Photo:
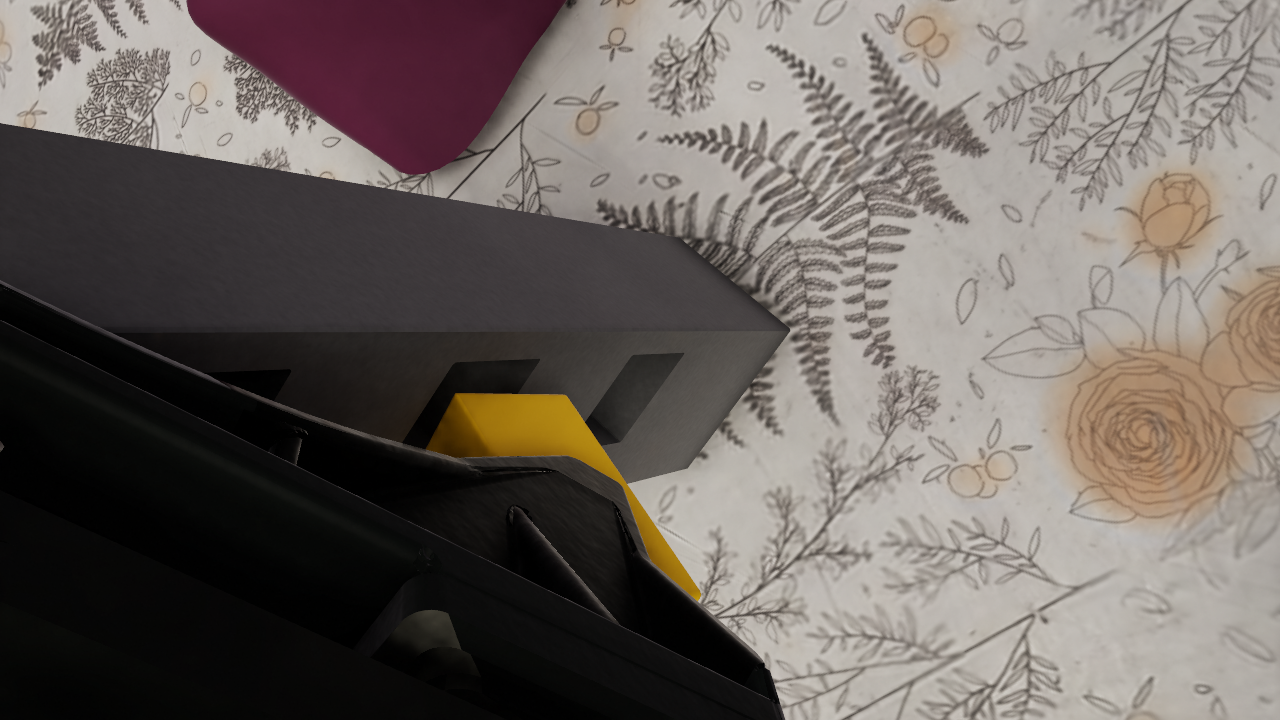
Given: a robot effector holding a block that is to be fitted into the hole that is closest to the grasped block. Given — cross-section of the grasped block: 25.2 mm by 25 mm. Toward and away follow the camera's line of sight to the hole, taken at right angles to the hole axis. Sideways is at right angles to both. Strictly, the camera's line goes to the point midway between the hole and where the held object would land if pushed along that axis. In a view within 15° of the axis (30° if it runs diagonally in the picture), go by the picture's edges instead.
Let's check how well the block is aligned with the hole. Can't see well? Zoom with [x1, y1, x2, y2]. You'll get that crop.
[290, 240, 600, 550]
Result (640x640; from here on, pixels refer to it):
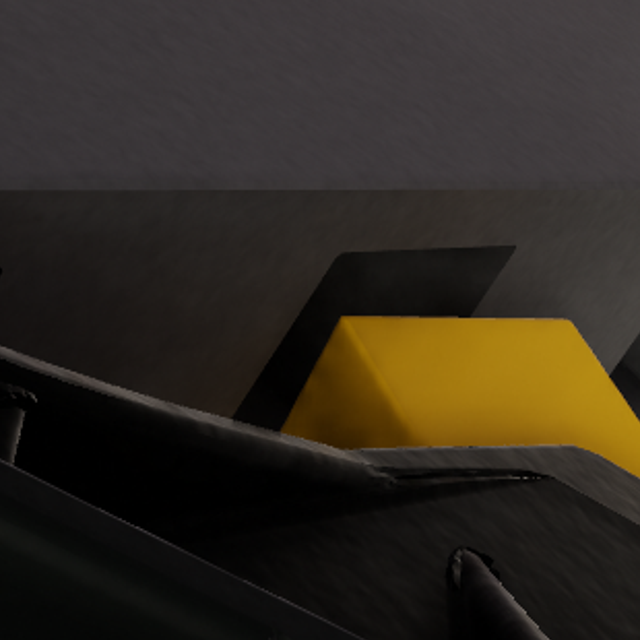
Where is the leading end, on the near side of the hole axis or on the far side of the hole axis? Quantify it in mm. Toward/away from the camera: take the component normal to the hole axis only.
Far side, 0.3 mm
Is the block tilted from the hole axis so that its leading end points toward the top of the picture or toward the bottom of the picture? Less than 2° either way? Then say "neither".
Up
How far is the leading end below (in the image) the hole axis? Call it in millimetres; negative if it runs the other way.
-0.4
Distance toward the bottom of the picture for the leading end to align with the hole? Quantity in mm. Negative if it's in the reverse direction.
0.4
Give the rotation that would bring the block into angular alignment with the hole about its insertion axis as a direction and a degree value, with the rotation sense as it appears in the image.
clockwise 11.4 deg
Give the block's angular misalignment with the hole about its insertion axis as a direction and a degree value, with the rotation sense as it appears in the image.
anticlockwise 11.4 deg
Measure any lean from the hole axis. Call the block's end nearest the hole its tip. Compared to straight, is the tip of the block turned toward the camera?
No
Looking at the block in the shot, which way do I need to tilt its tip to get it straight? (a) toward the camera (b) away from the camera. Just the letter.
a
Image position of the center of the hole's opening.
x=351, y=373
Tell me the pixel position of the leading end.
x=400, y=414
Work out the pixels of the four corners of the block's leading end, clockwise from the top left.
x=337, y=310, x=569, y=313, x=456, y=506, x=227, y=518
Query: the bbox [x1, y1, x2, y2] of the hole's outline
[170, 245, 518, 512]
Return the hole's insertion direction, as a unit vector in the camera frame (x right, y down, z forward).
[-0.71, -0.62, 0.33]
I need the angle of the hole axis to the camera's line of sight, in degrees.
66.3°
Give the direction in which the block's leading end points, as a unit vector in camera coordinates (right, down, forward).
[-0.50, -0.66, 0.57]
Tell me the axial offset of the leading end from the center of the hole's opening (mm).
6.2 mm
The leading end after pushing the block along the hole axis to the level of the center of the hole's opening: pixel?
x=355, y=370
